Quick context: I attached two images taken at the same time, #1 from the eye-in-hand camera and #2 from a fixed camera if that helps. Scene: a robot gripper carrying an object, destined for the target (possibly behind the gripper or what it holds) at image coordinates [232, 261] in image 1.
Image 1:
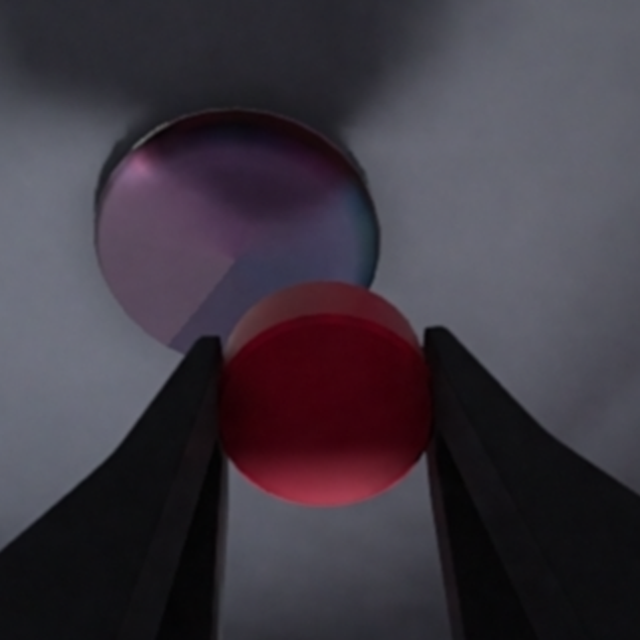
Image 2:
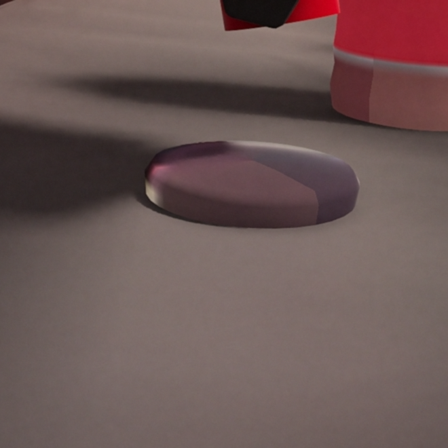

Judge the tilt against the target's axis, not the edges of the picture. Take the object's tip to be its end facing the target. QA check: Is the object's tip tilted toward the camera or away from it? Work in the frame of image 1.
The tip is tilted 13° away from the camera.
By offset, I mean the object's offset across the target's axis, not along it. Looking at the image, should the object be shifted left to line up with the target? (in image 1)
Yes
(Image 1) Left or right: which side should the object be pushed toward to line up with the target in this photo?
left
